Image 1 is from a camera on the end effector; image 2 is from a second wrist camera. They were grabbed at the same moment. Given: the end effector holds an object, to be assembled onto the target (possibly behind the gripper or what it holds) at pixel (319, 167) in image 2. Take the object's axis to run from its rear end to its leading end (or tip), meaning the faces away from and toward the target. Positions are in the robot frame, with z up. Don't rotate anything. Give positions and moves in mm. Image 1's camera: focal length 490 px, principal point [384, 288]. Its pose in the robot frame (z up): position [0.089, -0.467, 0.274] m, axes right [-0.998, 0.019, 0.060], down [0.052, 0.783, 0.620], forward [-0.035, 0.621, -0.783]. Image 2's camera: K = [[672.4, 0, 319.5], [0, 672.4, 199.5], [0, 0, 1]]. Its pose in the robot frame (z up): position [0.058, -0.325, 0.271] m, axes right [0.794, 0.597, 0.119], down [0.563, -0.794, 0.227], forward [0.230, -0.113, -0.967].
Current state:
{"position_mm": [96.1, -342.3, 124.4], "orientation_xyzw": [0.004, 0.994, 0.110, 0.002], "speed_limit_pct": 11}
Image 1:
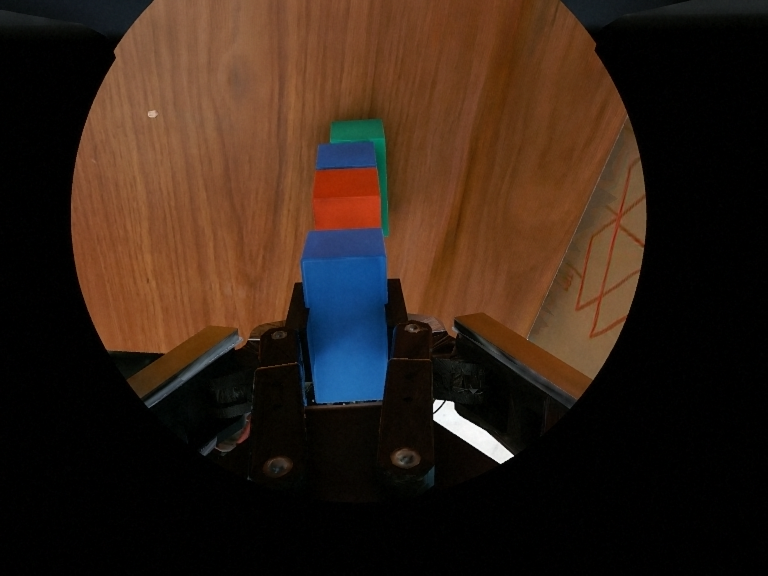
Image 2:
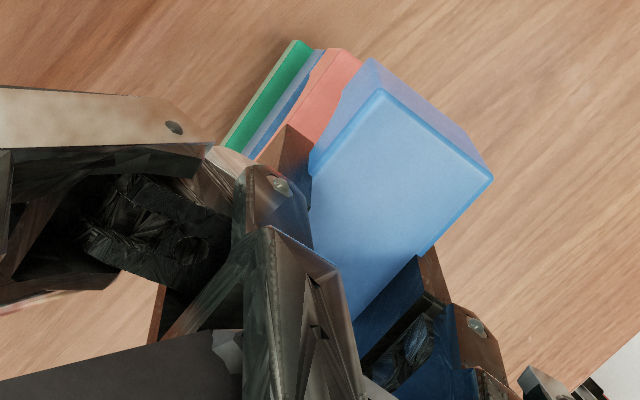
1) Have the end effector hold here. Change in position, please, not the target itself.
[0.0, 0.0, 0.0]
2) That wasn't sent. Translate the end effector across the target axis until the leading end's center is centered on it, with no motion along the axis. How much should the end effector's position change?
[-0.7, 0.2, 0.0]
